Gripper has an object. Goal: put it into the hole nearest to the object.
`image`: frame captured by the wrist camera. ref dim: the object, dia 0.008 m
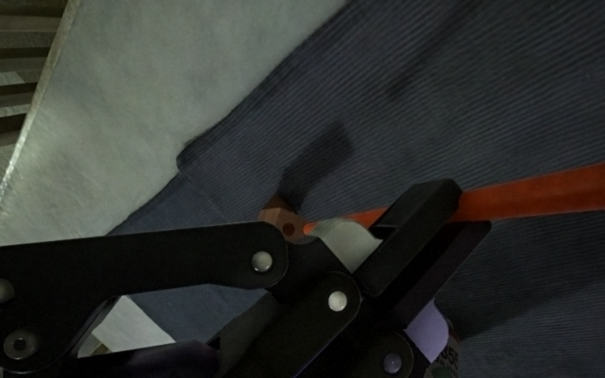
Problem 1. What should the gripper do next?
Tilt the object's rear end 3° toward the bottom of the picture and 10° further from the camera, pivoting on its leading end. Then push it straight in.
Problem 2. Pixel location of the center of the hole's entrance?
(288, 229)
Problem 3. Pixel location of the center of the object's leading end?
(309, 229)
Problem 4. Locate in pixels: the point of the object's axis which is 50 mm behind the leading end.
(342, 225)
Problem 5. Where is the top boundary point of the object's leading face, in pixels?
(309, 223)
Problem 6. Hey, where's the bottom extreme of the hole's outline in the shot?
(288, 236)
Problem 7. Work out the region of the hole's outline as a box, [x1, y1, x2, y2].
[282, 222, 294, 236]
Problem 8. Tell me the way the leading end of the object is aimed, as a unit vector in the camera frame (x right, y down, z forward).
[-0.30, 0.16, 0.94]
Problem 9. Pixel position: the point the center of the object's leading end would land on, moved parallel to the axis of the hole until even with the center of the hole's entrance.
(288, 229)
